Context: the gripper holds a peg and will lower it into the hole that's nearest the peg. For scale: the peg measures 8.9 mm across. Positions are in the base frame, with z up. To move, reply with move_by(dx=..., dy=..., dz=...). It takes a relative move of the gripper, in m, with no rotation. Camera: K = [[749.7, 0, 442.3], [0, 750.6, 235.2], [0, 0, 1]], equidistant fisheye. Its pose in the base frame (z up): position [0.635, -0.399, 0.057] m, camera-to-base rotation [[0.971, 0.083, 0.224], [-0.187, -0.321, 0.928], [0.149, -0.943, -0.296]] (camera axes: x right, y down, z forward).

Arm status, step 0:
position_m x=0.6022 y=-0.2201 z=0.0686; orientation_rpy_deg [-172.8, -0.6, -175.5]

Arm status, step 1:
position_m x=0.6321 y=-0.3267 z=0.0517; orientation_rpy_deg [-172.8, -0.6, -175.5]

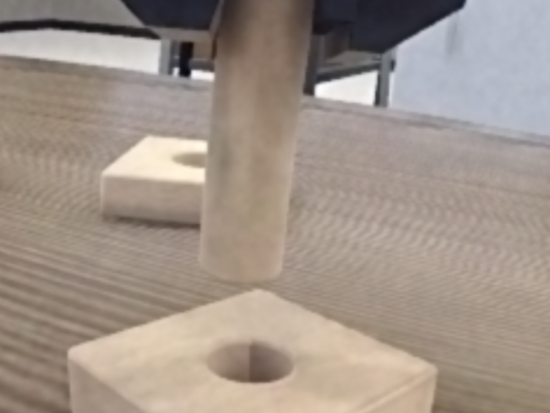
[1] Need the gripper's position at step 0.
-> x=0.6022 y=-0.2201 z=0.0686
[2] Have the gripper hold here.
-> move_by(dx=0.0000, dy=0.0000, dz=0.0000)
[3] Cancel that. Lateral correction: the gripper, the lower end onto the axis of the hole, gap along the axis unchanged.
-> move_by(dx=0.0017, dy=-0.0030, dz=0.0000)
